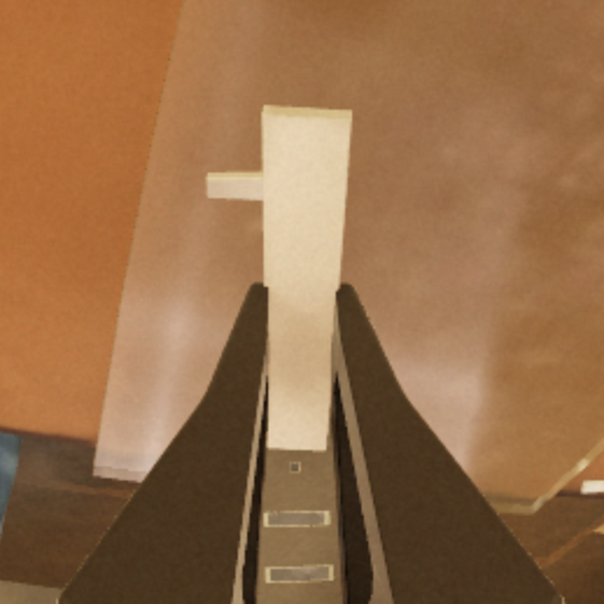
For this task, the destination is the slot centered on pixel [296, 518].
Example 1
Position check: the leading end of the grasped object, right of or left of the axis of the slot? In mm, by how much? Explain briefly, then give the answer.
Leading end at (297, 445), slot at (296, 518)
Gap along the axis ≈ 26.1 mm
Pushed straight in, it lands at (297, 496)
Its miss has a component of 0.4 px right
Scale that way ≈ 4.12 px/mm
Offset = 0.4 / 4.12 = 0.1 mm
Answer: 0.1 mm right
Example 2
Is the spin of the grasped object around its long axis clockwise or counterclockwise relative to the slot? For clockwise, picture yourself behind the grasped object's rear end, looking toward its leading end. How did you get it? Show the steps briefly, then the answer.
Across its leading end, its midline runs from (267, 443) to (326, 447)
Matched to the slot, that would run from (267, 446) to (326, 444)
So it's rolled about 6° clockwise
Answer: clockwise
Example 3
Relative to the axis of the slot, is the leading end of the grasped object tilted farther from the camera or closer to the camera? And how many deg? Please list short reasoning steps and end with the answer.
Leading end at (297, 445)
50 mm back along its center line: (299, 283)
If it were straight, that would be at (296, 301)
The difference has a component of 18.8 px farther from the camera
At about 4.48 px/mm, that's 18.8 / 4.48 = 4.2 mm
Its rear end leans asin(4.2 / 50) = 5° that way, so its leading end points closer to the camera
Answer: 5° closer
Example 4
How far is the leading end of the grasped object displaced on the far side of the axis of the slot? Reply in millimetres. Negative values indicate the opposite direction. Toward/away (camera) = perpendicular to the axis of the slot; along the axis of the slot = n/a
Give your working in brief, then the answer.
Leading end at (297, 445), slot at (296, 518)
Gap along the axis ≈ 26.1 mm
Pushed straight in, it lands at (297, 496)
Its miss has a component of 22.1 px farther from the camera
Scale that way ≈ 3.69 px/mm
Offset = 22.1 / 3.69 = 6.0 mm
Answer: 6.0
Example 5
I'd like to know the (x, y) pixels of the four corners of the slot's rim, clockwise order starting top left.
(268, 513), (324, 511), (325, 524), (268, 526)
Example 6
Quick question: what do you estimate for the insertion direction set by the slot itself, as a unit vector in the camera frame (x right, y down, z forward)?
[-0.01, 0.65, 0.76]
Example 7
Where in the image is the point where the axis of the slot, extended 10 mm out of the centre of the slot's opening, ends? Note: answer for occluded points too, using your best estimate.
(296, 501)
